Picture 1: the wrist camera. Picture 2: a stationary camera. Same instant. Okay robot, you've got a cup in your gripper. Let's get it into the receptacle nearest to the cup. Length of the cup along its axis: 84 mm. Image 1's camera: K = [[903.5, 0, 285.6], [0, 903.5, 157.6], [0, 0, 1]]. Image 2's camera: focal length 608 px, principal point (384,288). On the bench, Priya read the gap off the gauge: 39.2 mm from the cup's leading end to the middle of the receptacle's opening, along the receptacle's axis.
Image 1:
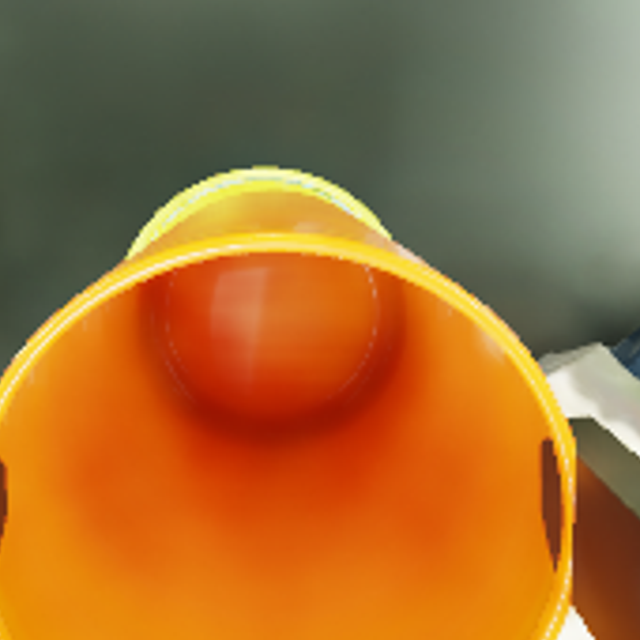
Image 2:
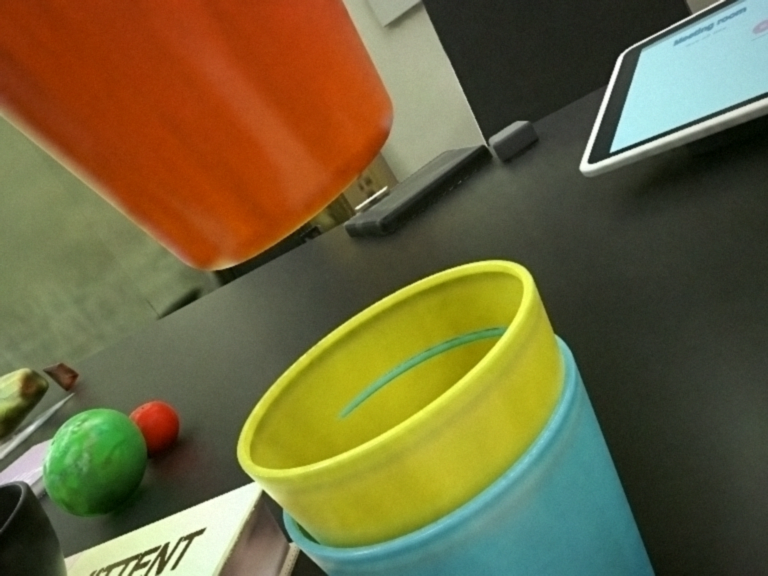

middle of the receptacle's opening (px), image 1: (264,318)
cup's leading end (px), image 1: (270,314)
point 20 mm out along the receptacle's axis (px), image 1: (265,332)
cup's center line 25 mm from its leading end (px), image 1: (271,359)
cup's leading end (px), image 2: (300,196)
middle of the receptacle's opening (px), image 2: (378,352)
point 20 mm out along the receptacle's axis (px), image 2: (331,282)
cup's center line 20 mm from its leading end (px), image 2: (241,123)
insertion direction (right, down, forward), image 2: [0.52, 0.82, 0.25]
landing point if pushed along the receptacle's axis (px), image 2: (390,335)
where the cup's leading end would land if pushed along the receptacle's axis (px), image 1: (267,290)
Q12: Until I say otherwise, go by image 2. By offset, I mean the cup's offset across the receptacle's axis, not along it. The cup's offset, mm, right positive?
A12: 4.6 mm
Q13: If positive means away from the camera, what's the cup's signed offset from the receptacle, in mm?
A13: +5.7 mm
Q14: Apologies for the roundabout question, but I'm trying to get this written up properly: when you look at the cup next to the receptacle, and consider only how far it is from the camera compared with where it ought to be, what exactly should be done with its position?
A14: Move it closer to the camera
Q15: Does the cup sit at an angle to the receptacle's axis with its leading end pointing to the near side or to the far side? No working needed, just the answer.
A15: far side
